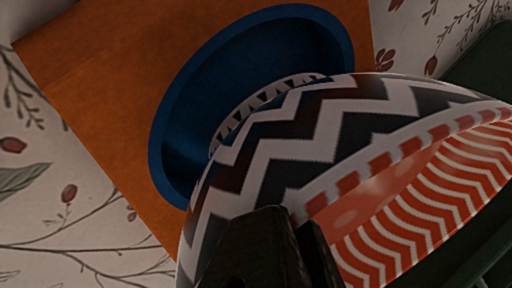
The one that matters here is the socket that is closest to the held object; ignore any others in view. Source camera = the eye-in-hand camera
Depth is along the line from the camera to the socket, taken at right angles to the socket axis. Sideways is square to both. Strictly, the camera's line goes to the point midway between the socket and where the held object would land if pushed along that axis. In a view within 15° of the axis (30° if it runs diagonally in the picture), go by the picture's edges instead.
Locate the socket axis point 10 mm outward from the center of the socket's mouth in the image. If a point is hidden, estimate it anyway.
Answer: (277, 135)
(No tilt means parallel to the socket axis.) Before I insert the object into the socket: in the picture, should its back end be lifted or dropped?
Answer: Lifted
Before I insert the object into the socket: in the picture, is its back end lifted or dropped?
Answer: Dropped
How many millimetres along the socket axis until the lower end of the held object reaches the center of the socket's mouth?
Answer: 6.7 mm
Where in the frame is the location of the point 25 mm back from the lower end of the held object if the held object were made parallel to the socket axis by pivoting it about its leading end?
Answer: (320, 171)
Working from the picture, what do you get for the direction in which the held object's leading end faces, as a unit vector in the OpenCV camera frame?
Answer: [-0.49, -0.74, 0.46]
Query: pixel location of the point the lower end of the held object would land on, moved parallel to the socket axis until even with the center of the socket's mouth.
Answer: (261, 115)
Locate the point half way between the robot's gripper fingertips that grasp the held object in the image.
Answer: (274, 219)
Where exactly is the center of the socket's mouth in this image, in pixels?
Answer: (260, 118)
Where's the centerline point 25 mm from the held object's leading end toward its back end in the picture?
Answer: (313, 184)
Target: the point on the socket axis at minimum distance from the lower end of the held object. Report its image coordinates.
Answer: (271, 129)
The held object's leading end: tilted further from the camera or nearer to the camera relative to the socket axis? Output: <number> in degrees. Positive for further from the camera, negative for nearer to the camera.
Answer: -9
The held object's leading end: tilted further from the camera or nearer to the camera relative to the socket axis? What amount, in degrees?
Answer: 9 degrees nearer
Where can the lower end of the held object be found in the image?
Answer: (273, 126)
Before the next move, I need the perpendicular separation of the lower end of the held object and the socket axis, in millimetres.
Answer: 1.3
